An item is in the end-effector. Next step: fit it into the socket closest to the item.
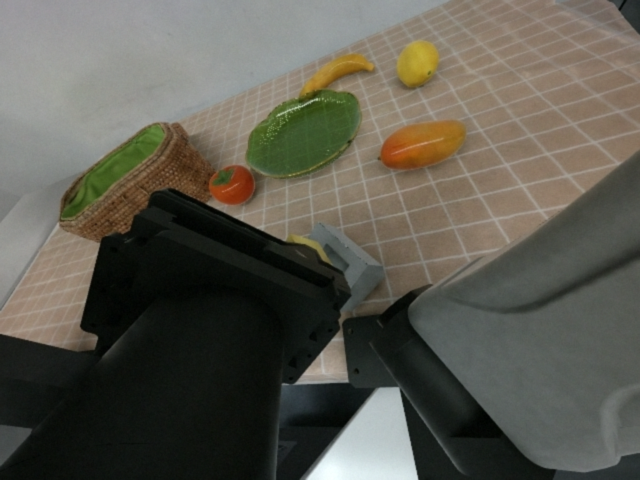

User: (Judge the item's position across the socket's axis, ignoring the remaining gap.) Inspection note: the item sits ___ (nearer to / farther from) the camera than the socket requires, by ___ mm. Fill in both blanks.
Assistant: Nearer to, 6.3 mm
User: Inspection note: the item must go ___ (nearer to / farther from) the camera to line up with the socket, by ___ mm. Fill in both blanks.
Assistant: Farther from, 6.3 mm
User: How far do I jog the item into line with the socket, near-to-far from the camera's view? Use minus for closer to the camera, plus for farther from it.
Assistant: +6.3 mm
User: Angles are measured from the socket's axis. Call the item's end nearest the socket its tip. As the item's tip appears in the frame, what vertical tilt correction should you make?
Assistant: Tip tilted up
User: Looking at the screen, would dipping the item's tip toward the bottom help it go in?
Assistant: No
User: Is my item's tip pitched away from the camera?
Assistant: No.
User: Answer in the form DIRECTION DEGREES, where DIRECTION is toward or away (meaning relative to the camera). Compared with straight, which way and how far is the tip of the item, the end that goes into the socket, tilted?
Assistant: toward 11
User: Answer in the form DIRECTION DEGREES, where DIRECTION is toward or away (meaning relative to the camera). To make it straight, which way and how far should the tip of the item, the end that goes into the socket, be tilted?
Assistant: away 11
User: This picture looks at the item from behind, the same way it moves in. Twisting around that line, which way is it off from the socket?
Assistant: Clockwise.
